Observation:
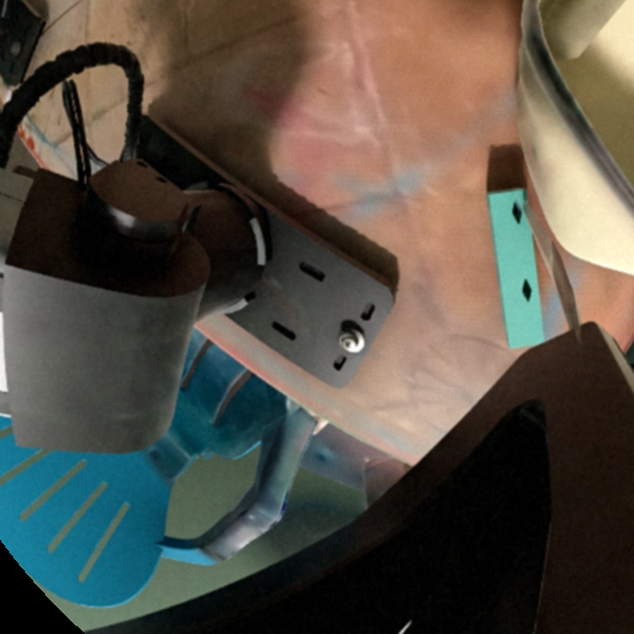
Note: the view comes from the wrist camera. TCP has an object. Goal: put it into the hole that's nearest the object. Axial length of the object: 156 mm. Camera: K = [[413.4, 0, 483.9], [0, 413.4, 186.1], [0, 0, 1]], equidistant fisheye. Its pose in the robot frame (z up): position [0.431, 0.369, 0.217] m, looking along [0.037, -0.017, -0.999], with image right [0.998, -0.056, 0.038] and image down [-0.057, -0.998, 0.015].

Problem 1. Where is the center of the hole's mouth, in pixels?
(517, 211)

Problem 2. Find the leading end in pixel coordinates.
(525, 207)

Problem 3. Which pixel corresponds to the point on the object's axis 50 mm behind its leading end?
(533, 229)

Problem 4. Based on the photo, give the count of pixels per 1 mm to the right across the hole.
2.2

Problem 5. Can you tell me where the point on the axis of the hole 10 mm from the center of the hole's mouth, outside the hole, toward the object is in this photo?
(519, 213)

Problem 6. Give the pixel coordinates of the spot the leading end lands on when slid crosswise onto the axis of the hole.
(517, 212)

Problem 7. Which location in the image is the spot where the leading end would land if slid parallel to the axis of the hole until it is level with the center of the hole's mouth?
(524, 207)

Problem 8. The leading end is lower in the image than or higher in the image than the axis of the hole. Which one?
Higher

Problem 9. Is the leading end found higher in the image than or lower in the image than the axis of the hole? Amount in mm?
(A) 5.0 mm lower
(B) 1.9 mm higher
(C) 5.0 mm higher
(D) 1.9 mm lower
B

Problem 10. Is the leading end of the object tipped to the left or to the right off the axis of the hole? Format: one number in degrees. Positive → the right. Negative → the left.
5

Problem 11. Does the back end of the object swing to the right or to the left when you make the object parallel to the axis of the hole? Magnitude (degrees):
Right, 5°

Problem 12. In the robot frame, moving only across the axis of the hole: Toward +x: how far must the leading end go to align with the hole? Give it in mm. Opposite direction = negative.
-3.6

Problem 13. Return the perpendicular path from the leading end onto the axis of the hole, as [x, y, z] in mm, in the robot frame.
[-3.6, -1.7, 0.0]

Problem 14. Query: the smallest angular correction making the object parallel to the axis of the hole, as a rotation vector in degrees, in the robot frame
[-4, 5, 0]

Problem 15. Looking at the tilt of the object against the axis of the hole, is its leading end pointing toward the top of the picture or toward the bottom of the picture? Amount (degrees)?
Up, 4°

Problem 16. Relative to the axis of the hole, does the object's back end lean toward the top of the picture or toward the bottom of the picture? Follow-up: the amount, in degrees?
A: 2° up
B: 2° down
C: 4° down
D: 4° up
C

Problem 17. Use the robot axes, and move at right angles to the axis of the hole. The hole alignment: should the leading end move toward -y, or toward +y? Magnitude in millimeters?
-y, 1.7 mm

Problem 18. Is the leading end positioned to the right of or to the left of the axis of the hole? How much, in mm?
Right, 3.5 mm

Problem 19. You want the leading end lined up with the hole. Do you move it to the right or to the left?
Left
